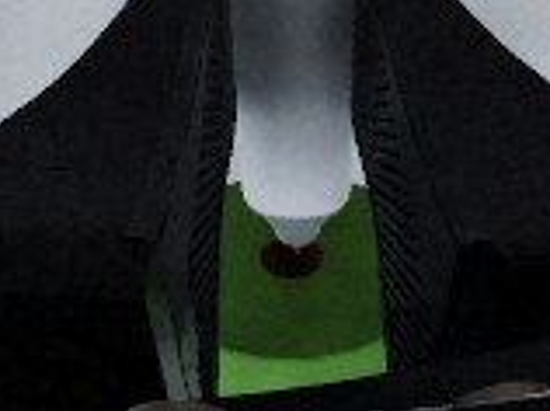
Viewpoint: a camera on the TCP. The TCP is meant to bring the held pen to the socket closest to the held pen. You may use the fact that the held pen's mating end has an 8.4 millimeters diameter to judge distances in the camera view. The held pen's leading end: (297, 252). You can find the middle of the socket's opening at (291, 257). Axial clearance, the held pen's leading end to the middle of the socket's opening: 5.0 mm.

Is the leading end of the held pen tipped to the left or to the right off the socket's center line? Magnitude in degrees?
0°

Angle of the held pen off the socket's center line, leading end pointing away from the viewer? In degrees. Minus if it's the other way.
16

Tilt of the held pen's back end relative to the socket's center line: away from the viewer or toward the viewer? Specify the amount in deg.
Toward, 16°

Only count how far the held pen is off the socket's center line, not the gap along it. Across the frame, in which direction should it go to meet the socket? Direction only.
left

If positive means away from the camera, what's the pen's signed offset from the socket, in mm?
-4.1 mm

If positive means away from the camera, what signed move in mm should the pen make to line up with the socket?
+4.1 mm
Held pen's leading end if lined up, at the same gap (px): (292, 237)
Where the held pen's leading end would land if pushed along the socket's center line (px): (297, 272)
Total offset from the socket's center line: 4.2 mm
